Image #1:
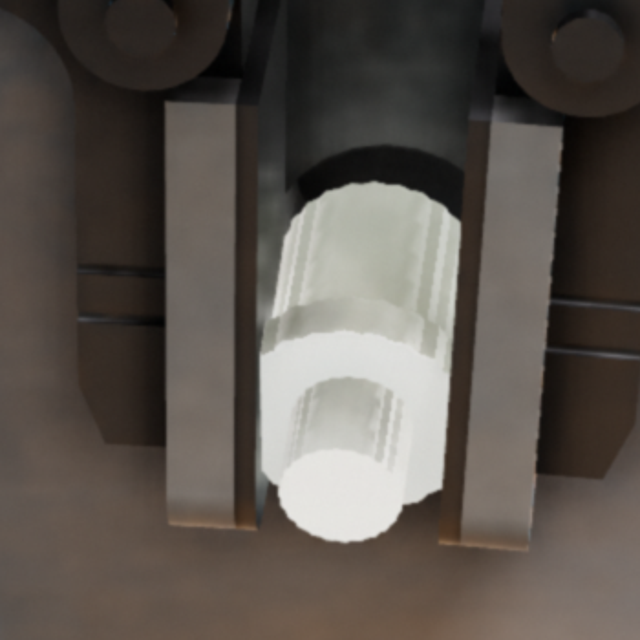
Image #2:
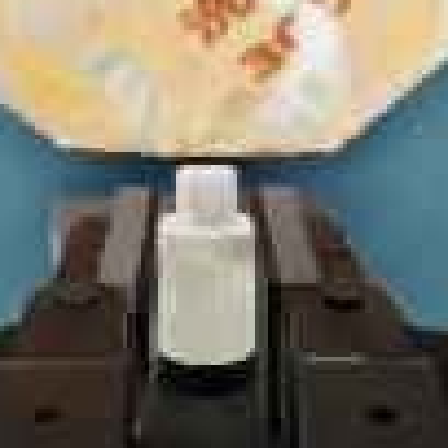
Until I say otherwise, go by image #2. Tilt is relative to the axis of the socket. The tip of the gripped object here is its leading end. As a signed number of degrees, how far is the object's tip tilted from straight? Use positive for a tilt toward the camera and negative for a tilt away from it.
+13°

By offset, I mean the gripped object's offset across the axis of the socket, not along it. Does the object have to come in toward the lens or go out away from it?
out

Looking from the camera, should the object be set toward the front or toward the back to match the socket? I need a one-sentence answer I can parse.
It should be set toward the back.

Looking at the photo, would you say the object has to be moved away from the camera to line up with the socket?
Yes
